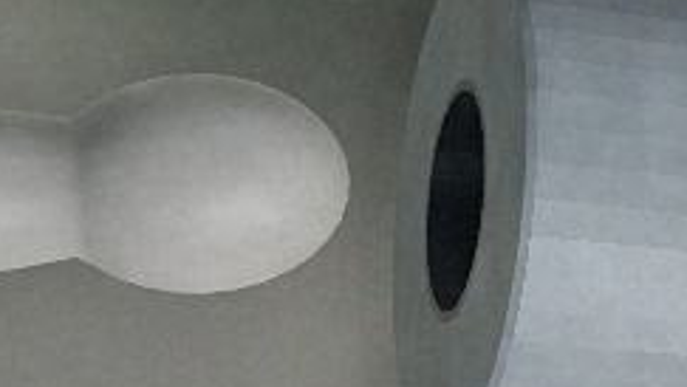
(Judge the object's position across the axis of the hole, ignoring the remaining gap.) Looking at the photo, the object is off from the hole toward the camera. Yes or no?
Yes
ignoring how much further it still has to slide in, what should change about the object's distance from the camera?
make it farther
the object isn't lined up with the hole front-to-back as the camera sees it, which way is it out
forward, toward the camera
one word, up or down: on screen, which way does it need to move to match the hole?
down
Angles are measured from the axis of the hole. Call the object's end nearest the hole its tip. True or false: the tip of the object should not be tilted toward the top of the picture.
True
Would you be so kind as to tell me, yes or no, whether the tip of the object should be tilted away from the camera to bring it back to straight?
Yes
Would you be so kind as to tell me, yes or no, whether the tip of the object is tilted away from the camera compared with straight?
No
